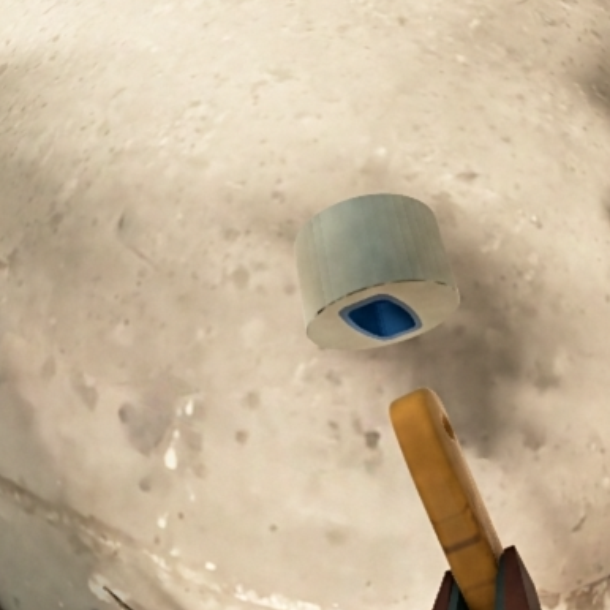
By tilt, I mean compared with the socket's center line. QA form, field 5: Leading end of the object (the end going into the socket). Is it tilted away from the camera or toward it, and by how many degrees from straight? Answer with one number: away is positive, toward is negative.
7.9°

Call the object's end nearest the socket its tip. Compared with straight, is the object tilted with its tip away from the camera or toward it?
It's tilted with its tip away from the camera.

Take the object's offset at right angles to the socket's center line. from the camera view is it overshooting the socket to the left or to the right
to the right

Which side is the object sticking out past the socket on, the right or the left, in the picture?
right

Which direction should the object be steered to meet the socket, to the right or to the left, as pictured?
It should be steered to the left.

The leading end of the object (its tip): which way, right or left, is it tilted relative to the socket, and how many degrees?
Left, 6.4°

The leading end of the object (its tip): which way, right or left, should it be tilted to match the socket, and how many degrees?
Right, 6.4°

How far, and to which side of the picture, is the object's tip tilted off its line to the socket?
6.4° to the left
